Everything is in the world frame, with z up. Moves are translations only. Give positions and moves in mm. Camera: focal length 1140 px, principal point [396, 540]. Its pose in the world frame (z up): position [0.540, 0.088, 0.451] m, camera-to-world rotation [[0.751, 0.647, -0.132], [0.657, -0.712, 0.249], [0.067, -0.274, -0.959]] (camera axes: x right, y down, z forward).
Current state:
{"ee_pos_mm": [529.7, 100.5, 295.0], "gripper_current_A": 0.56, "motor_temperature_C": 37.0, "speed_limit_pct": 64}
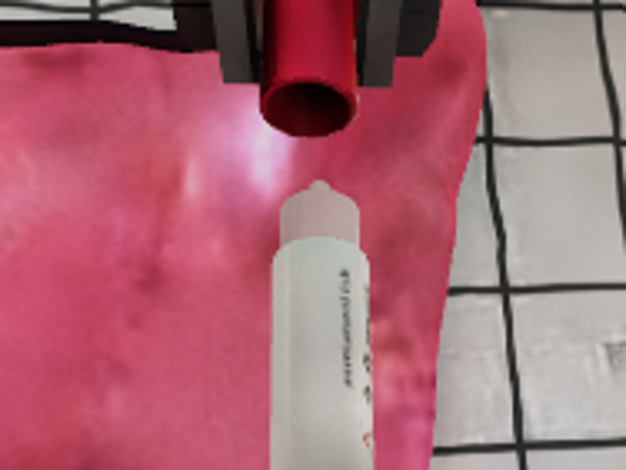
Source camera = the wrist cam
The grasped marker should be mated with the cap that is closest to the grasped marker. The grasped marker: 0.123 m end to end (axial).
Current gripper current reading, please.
0.56 A
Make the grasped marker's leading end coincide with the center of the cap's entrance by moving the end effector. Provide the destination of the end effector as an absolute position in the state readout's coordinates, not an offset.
[519.3, 109.2, 295.1]
